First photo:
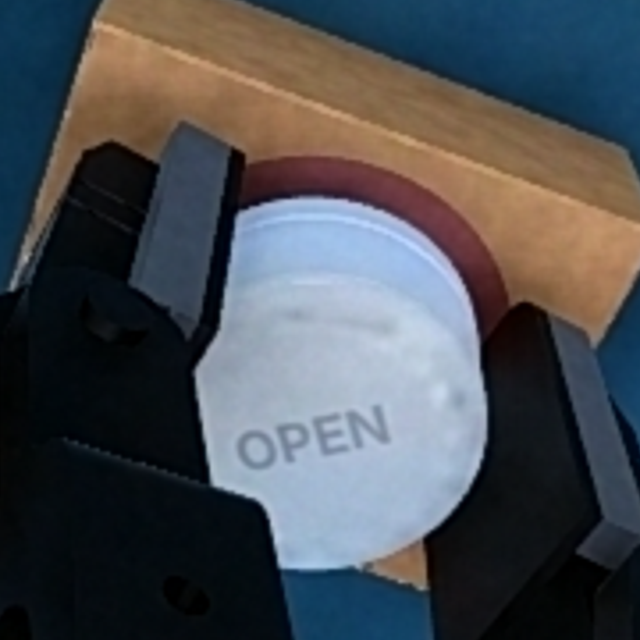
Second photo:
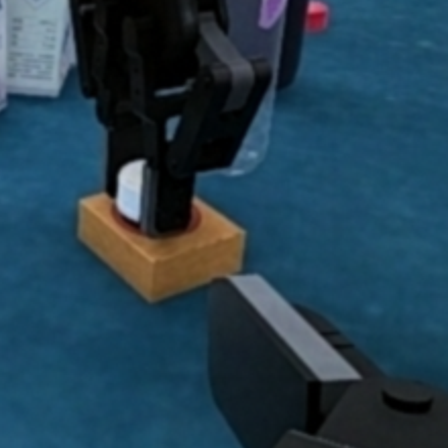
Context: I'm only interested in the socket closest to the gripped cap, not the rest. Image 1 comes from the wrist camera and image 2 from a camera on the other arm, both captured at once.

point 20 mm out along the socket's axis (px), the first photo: (306, 448)
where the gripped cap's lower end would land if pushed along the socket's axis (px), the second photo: (151, 215)

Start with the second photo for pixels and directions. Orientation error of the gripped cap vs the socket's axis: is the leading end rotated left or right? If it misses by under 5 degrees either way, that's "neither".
neither
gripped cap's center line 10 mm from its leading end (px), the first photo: (312, 398)

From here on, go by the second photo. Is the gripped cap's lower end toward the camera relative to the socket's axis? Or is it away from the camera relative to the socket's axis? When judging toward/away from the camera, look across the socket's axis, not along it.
toward

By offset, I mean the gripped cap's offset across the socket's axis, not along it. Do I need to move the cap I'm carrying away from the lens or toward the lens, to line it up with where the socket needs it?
I need to move it away from the lens.
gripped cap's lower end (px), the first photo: (312, 346)
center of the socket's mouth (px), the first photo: (310, 343)
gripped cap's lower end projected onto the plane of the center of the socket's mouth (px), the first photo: (313, 318)
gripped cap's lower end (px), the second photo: (152, 205)

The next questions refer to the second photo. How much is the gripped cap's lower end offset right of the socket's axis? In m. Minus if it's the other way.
-0.0018

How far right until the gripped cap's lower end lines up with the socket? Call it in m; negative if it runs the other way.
0.0018
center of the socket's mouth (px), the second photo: (155, 213)
